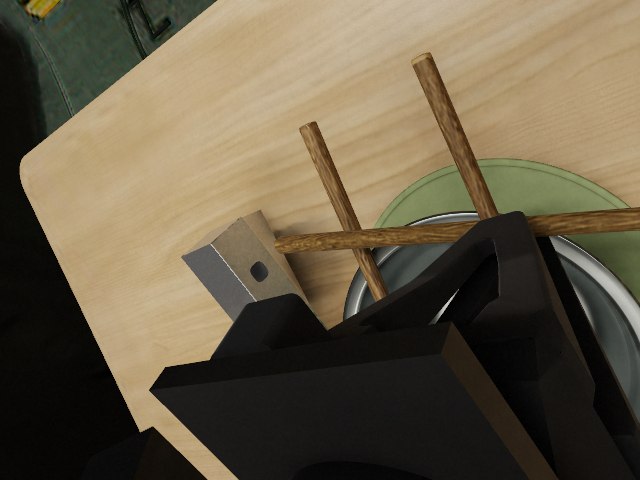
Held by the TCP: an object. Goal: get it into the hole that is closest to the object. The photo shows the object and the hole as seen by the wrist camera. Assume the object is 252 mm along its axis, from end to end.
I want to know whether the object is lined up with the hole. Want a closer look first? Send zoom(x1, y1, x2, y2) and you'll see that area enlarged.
zoom(180, 210, 300, 330)
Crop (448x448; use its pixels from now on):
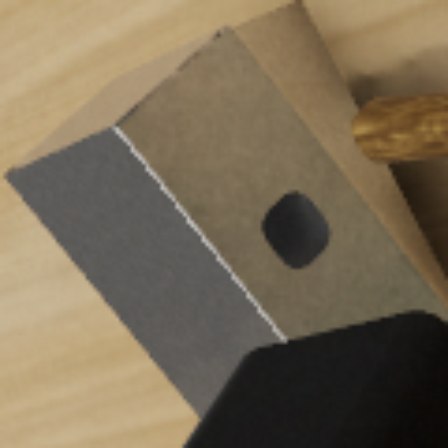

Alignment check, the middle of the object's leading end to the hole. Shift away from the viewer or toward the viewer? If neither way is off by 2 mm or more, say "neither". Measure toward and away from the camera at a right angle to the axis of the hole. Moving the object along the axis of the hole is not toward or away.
neither

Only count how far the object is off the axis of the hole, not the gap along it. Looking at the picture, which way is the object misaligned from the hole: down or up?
Up

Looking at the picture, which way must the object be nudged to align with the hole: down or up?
Down

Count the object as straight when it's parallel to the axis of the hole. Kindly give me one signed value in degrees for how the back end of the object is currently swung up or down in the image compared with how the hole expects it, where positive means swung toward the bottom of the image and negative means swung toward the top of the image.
+9°

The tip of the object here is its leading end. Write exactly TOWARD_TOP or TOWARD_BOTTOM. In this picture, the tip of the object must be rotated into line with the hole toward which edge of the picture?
TOWARD_BOTTOM

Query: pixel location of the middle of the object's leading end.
(376, 130)

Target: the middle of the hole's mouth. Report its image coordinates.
(296, 230)

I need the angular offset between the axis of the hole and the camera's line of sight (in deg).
33°

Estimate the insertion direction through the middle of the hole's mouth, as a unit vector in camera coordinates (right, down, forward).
[-0.59, 0.21, 0.78]

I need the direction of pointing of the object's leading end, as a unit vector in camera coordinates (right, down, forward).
[-0.59, 0.05, 0.81]

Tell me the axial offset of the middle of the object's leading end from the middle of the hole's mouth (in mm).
25.9 mm

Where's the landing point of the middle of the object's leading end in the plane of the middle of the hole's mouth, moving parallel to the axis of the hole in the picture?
(271, 170)
